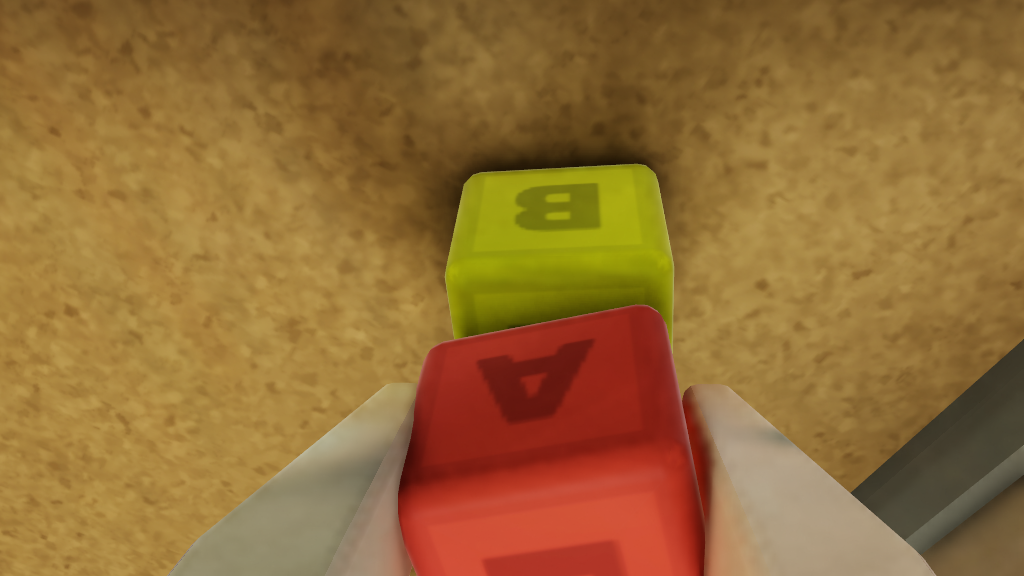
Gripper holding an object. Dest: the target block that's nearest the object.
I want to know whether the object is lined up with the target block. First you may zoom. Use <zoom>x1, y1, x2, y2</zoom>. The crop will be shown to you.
<zoom>280, 20, 780, 520</zoom>
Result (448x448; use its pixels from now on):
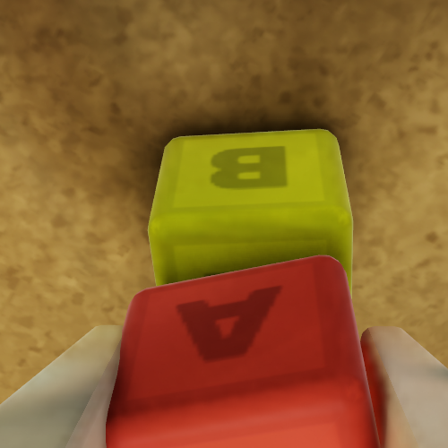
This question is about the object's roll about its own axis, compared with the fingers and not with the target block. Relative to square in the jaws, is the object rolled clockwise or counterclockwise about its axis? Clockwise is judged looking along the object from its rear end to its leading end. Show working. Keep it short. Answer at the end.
Across its leading end, its midline runs from [159, 367] to [354, 334]
Square in the fingers, that would run from [156, 350] to [355, 352]
So it's rolled about 13° counterclockwise
So: counterclockwise
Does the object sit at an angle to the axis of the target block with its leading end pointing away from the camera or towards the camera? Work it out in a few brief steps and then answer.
If it were straight, the object would be seen about 42° from end-on
It's seen about 36° from end-on
Its rear end leans 42 - 36 = 6° towards the camera, so its leading end points away from the camera
So: away
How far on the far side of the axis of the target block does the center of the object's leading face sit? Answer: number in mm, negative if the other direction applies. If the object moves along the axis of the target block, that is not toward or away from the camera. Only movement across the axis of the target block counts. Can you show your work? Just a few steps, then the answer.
Leading end at [255, 351], target block at [253, 303]
Gap along the axis ≈ 8.8 mm
Pushed straight on, it lands at [255, 317]
Its miss has a component of 14.4 px away from the camera
Scale that way ≈ 4.5 px/mm
Offset = 14.4 / 4.5 = 3.2 mm
So: 3.2
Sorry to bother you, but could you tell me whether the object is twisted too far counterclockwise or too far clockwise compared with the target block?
Counterclockwise
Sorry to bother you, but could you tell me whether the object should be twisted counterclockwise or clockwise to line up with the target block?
Clockwise
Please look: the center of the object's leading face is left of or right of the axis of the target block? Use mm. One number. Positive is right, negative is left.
0.3
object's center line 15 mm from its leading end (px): [254, 411]
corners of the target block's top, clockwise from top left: [149, 229], [348, 220], [346, 369], [171, 374]
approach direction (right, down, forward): [0.05, -0.55, 0.83]
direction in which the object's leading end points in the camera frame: [0.06, -0.47, 0.88]
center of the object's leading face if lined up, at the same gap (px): [253, 336]
